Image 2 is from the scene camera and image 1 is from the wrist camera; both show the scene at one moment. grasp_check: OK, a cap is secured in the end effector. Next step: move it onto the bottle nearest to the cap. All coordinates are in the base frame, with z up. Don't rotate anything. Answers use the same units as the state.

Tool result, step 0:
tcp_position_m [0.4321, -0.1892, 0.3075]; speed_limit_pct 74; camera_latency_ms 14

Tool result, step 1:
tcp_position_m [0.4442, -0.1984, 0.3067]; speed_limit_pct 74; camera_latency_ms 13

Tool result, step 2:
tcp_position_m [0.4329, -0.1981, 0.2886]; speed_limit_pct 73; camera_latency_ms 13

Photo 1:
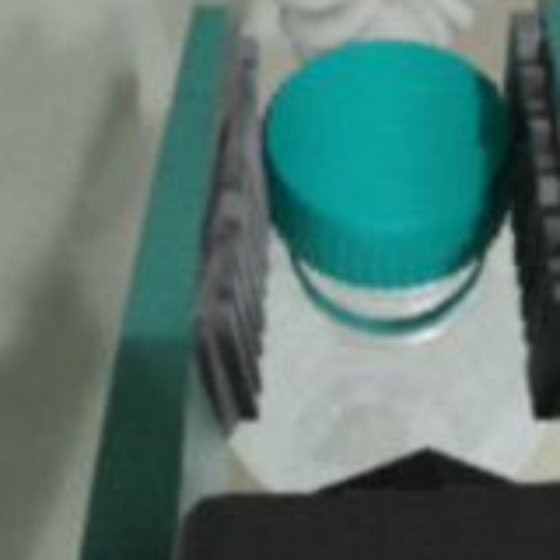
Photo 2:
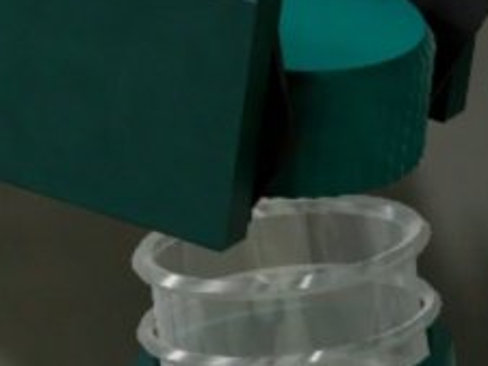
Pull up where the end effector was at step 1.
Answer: [0.4442, -0.1984, 0.3067]

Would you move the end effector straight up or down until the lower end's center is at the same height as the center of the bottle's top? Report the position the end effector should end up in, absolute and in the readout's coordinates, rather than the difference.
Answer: [0.4329, -0.1981, 0.2784]
